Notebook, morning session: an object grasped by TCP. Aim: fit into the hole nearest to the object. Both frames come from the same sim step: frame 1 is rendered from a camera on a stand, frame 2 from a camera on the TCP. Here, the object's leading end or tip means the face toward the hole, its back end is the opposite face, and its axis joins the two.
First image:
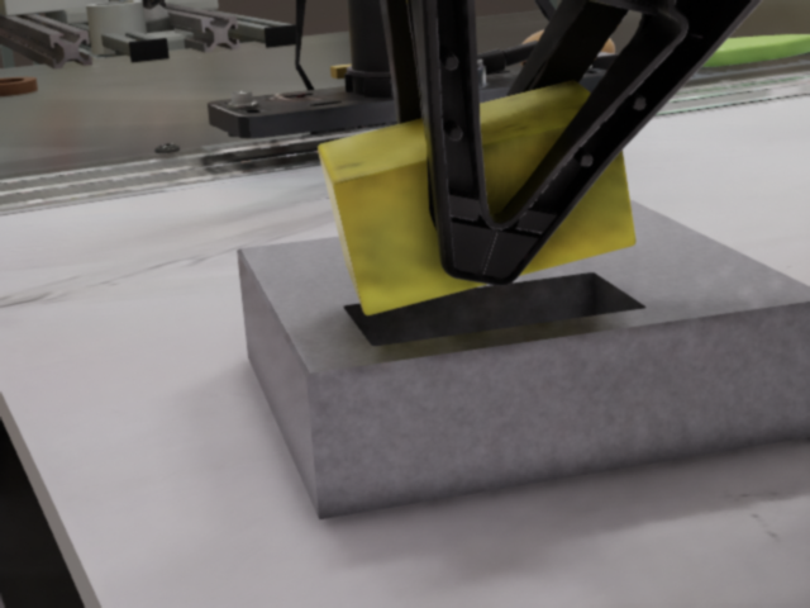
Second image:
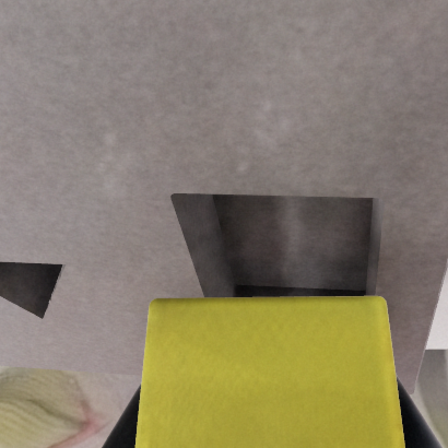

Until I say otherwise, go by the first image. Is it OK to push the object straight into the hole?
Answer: No. Swing the object's back end 8 degrees right and 8 degrees farther from the camera, pivoting on its leading end. Twist it 5 degrees counterclockwise, as seen from its back end. Shift the object 2.4 mm closer to the camera. Then slide it straight in.
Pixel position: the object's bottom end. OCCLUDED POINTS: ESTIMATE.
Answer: [486, 257]
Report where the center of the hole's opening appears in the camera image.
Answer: [490, 306]
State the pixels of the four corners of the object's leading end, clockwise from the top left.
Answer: [346, 267], [595, 202], [638, 246], [365, 318]
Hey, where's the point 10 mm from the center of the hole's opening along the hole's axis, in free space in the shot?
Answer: [488, 261]
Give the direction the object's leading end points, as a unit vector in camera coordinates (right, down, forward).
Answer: [0.20, 0.89, 0.40]
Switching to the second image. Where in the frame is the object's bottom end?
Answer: [267, 351]
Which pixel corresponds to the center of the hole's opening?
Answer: [286, 295]
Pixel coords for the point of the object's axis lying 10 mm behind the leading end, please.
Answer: [268, 418]
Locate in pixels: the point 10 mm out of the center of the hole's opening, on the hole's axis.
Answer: [282, 351]
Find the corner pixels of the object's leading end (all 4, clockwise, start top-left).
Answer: [148, 295], [387, 293], [340, 385], [196, 386]
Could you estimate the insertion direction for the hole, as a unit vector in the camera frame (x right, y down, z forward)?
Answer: [0.10, -0.73, 0.67]
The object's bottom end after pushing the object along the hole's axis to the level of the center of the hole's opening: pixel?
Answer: [273, 294]
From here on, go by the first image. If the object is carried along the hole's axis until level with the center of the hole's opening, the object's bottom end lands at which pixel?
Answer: [488, 303]
